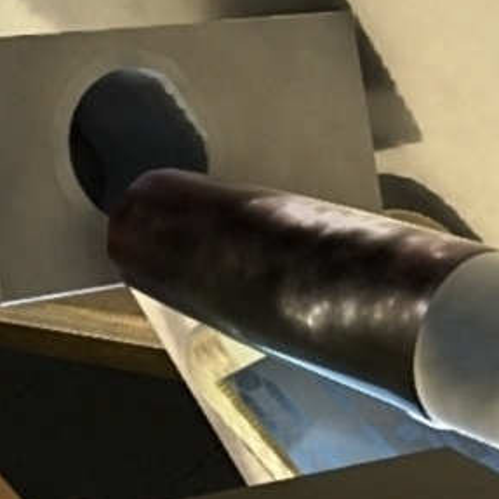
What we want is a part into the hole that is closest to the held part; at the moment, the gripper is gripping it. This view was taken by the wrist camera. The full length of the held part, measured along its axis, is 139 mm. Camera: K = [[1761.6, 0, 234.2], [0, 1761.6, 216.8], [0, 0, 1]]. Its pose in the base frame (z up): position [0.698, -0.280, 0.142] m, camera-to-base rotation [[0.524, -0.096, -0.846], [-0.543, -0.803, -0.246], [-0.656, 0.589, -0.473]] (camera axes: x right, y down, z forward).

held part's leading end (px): [153, 229]
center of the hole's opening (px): [141, 147]
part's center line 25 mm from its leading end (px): [293, 277]
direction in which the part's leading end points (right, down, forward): [-0.66, -0.21, 0.73]
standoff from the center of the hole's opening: 6.8 mm
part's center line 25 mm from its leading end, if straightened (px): [264, 209]
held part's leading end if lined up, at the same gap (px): [167, 139]
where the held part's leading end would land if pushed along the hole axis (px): [126, 234]

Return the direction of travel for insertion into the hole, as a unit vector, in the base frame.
[-1.00, 0.00, 0.00]

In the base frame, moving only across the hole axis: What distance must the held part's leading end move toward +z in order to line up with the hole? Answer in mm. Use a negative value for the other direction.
-8.6

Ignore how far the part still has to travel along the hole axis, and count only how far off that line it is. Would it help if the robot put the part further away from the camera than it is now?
Yes

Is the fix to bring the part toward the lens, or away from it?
Away from the lens, 4.8 mm.

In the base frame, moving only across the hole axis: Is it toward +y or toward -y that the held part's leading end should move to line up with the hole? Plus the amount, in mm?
7.4 mm +y

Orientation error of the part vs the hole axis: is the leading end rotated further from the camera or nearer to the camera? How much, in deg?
7° nearer

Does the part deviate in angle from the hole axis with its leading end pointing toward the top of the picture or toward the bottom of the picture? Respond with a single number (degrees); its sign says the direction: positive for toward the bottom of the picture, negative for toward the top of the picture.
-19

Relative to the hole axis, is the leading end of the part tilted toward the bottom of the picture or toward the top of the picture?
up

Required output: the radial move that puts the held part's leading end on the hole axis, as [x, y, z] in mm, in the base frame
[0.0, 7.4, -8.6]

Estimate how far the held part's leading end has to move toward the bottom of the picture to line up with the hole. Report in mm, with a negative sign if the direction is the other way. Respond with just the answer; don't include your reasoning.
-10.3

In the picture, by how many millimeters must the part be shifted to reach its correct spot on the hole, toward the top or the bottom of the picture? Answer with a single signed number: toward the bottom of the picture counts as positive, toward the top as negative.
-10.3 mm
